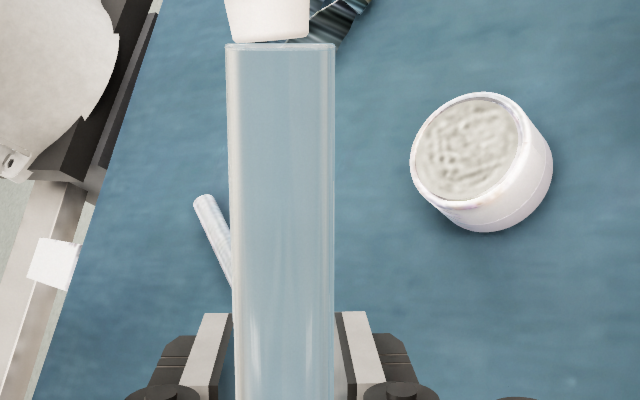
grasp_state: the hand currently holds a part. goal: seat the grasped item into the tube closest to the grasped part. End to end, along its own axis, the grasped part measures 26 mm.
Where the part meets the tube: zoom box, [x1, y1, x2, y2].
[190, 0, 380, 190]
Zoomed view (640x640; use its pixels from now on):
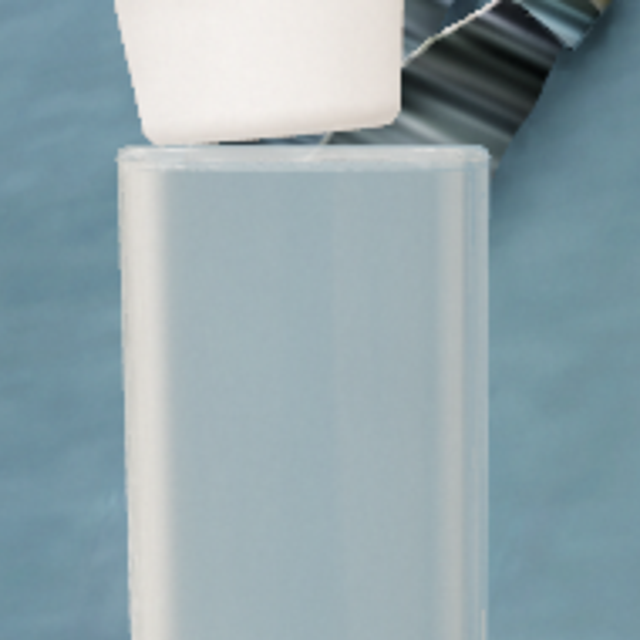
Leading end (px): (273, 134)
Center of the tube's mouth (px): (303, 146)
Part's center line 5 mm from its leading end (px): (265, 47)
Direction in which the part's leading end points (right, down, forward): [0.09, 0.98, 0.19]
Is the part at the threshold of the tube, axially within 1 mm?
Yes
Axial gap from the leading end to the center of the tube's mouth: 1 mm
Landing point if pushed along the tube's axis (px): (274, 146)
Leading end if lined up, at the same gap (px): (303, 133)
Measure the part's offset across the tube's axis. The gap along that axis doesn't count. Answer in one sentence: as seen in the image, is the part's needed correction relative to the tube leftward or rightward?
Its needed correction is rightward.
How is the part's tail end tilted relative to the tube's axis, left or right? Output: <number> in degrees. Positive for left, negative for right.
+5
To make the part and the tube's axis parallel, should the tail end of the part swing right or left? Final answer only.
Right
